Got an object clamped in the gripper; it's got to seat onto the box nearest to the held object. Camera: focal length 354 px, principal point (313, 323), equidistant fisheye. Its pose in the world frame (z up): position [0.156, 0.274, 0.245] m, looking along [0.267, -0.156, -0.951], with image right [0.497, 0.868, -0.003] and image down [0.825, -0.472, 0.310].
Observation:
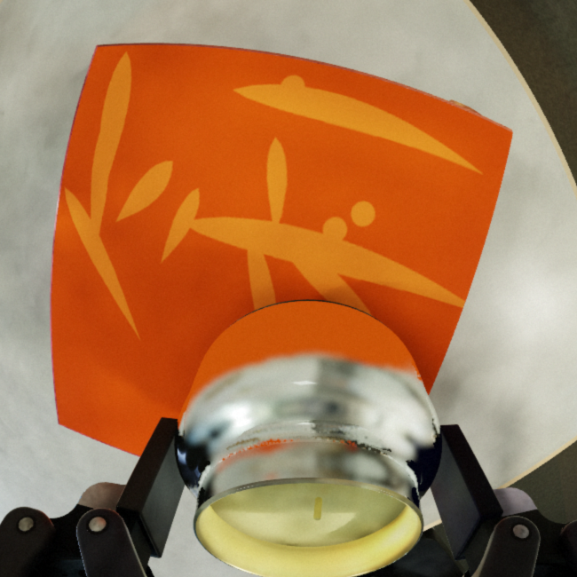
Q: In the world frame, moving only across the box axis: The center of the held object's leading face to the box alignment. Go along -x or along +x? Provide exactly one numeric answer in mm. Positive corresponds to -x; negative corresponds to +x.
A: +8.8

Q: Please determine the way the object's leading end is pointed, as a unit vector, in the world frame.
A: [-0.16, 0.08, -0.98]

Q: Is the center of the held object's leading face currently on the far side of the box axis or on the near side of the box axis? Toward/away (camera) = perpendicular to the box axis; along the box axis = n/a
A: Far side

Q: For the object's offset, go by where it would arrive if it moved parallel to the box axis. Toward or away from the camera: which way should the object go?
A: Toward the camera

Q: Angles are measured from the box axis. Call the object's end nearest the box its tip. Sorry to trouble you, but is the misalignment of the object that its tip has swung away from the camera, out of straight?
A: No

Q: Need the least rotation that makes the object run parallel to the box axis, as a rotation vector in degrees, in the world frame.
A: [-4, -9, 0]

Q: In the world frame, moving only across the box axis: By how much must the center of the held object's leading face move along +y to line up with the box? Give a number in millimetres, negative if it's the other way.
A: +21.9

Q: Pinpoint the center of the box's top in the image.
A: (343, 326)

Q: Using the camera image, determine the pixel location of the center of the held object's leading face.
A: (308, 395)

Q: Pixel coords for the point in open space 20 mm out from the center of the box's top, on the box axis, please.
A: (347, 343)

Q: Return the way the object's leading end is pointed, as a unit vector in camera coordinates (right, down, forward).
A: [-0.01, -0.47, 0.88]

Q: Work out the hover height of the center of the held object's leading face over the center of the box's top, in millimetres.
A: 26.2

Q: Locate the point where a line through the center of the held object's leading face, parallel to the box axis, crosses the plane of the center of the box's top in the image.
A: (309, 365)

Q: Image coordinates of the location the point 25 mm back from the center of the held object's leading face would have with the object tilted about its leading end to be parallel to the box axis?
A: (306, 434)
